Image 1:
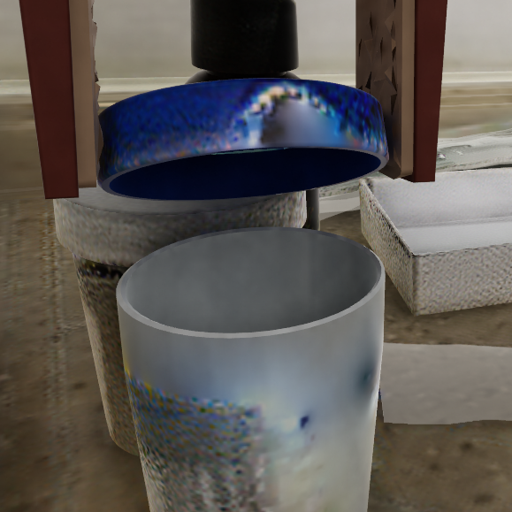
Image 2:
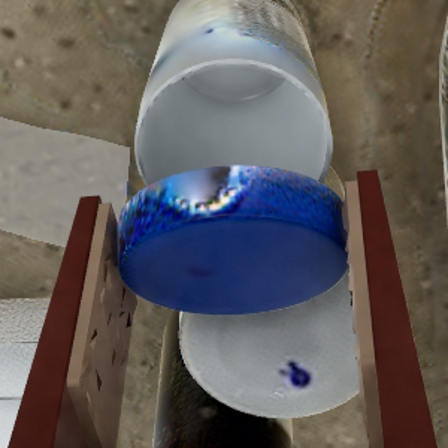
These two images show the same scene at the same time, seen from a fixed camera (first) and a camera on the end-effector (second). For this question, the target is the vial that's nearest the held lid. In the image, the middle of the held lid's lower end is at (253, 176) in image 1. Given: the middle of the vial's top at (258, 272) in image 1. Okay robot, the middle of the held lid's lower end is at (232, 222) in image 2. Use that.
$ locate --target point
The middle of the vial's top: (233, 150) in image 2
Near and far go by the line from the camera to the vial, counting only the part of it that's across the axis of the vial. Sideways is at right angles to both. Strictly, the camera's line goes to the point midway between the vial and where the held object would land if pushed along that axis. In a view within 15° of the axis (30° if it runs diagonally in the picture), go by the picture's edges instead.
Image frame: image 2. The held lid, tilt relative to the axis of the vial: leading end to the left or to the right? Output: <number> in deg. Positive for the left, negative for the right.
3

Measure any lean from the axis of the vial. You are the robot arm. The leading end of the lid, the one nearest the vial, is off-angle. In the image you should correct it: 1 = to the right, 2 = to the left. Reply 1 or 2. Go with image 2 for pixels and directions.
1

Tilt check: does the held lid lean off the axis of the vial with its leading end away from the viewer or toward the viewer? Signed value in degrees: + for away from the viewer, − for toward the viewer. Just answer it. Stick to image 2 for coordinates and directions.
-29

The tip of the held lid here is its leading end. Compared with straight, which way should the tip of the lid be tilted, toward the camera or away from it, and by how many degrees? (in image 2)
Away from the camera, 29°

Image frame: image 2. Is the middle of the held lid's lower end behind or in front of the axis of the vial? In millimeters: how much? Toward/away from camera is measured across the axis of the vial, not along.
7.5 mm behind

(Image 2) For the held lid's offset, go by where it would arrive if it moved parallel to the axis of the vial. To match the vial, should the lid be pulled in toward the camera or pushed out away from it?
Pulled in
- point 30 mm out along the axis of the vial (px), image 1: (251, 70)
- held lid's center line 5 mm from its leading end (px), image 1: (250, 144)
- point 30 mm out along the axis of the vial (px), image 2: (232, 244)
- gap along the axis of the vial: 12.4 mm
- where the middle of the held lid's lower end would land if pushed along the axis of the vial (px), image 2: (232, 186)
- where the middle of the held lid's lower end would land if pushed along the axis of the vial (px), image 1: (256, 251)

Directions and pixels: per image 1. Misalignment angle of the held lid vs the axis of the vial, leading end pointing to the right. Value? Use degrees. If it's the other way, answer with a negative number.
4

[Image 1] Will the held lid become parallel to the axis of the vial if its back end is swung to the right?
yes

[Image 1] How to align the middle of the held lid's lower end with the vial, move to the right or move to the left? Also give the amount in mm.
0.2 mm right

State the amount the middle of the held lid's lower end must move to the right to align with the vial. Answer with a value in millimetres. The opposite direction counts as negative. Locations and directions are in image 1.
0.2
